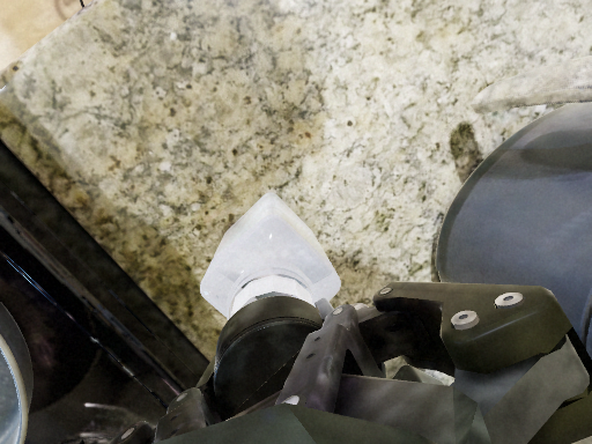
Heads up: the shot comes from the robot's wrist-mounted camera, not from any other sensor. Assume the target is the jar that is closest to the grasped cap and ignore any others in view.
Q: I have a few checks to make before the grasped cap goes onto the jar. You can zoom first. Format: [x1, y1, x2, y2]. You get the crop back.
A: [200, 210, 390, 400]
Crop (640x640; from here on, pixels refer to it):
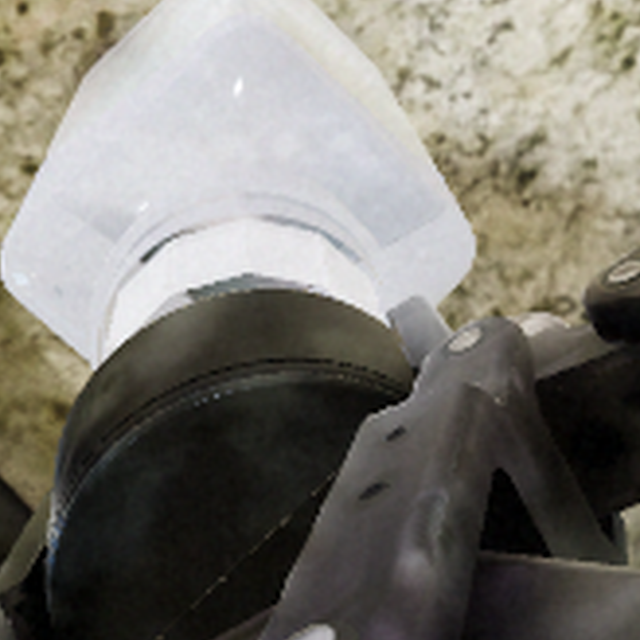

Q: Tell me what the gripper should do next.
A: Tilt the grasped cap's tail end 5.2° left and 2.8° toward the camera, pivoting on its leading end. Then guide it straight on.
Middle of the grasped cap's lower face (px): [253, 456]
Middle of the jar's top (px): [250, 406]
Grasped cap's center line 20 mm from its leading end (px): [274, 569]
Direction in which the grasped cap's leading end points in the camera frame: [-0.19, -0.28, 0.94]

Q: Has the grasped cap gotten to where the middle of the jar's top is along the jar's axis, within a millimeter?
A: No
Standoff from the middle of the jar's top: 12 mm
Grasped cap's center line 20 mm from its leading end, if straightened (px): [259, 564]
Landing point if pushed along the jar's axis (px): [251, 404]
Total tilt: 5.9°
